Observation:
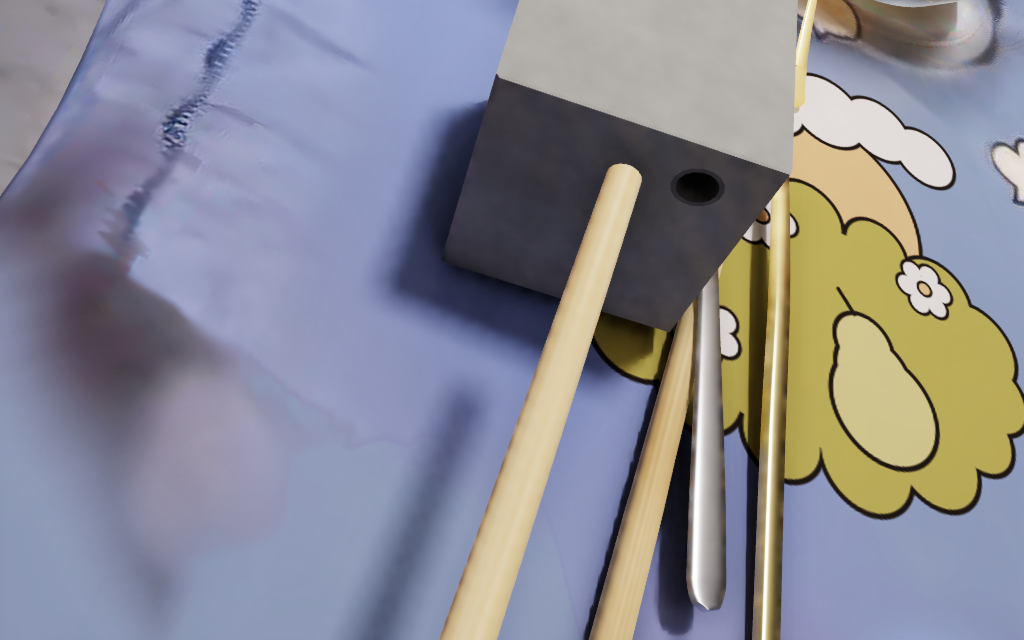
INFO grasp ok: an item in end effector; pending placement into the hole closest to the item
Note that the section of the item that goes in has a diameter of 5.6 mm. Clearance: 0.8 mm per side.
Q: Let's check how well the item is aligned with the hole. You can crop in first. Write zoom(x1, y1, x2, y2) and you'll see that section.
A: zoom(470, 0, 800, 330)
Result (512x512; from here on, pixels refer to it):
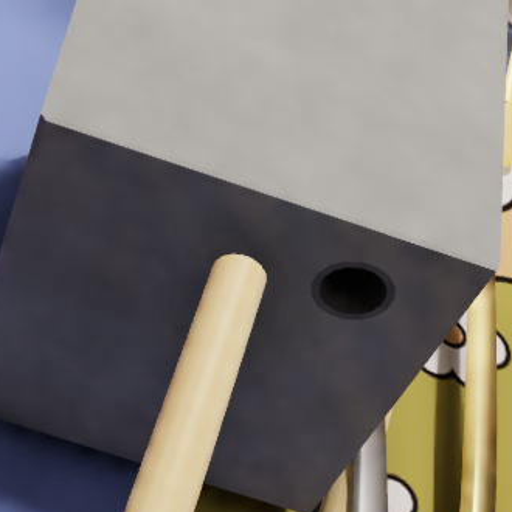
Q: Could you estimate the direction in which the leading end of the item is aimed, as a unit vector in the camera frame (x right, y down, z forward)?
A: [0.31, -0.79, 0.53]
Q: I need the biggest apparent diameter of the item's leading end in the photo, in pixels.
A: 55
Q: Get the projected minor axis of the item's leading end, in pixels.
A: 38
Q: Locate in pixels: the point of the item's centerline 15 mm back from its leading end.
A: (202, 383)
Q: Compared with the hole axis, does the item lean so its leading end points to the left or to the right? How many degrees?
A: 6 degrees right
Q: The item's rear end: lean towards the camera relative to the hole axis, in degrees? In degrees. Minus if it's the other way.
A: 0
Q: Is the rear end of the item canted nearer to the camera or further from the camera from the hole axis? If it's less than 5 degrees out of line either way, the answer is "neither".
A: neither
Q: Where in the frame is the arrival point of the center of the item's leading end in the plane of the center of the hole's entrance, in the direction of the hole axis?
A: (254, 191)
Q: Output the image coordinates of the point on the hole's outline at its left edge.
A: (318, 287)
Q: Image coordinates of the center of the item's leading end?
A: (241, 268)
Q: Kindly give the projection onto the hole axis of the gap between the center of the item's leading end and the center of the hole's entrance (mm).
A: 11
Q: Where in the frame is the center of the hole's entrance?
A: (352, 291)
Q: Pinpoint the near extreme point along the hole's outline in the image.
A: (357, 267)
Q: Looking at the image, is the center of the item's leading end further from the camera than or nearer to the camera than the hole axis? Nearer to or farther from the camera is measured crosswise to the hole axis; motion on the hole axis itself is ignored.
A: nearer
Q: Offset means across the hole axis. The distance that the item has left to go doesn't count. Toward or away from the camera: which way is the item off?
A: Toward the camera
